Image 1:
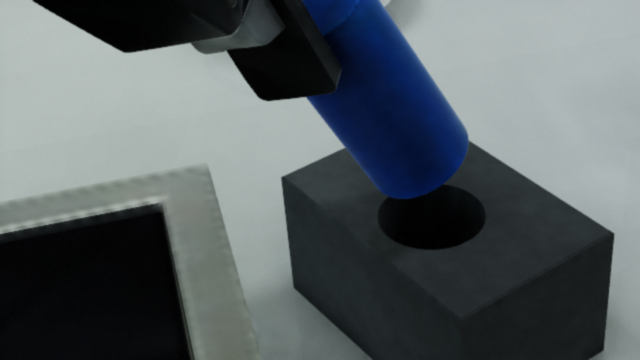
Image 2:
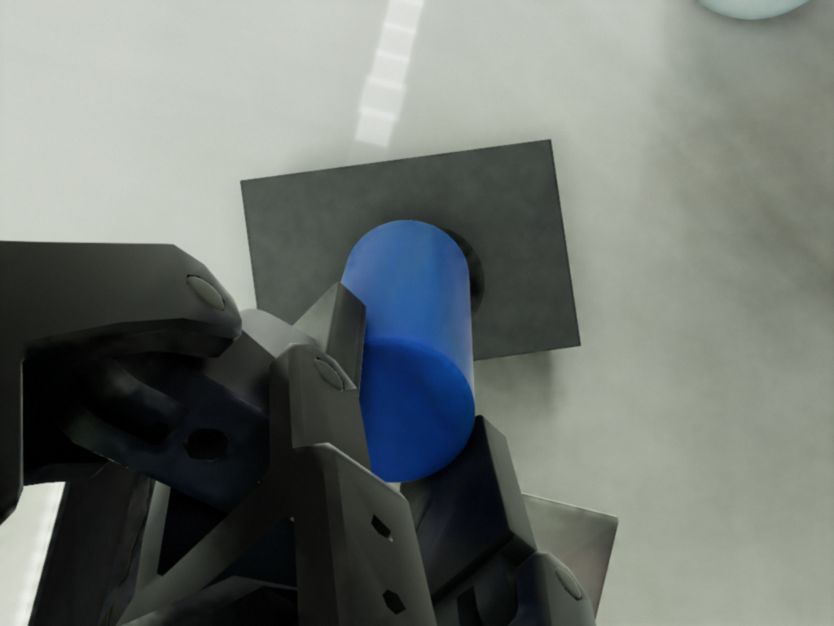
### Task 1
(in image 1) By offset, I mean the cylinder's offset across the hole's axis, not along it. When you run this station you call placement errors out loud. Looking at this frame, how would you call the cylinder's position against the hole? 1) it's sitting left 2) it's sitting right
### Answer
1

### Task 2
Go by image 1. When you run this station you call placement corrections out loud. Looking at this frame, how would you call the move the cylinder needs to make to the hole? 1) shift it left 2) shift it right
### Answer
2

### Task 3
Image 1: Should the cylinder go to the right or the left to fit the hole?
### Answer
It should go to the right.

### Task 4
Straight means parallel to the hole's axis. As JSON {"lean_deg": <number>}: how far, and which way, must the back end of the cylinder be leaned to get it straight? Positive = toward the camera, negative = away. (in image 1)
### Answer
{"lean_deg": -12}

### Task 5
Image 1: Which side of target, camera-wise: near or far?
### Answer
Far.

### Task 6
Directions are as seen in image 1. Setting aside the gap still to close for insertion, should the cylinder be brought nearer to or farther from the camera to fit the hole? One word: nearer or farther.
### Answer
nearer

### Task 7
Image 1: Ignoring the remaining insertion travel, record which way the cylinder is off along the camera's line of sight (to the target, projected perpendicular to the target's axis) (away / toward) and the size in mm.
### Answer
Away, 4.4 mm

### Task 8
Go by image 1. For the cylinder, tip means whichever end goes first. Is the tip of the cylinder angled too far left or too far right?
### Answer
Too far right

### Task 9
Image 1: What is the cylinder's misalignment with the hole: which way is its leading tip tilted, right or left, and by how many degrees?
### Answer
Right, 25 degrees

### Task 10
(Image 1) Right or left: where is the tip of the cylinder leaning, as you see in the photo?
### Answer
right
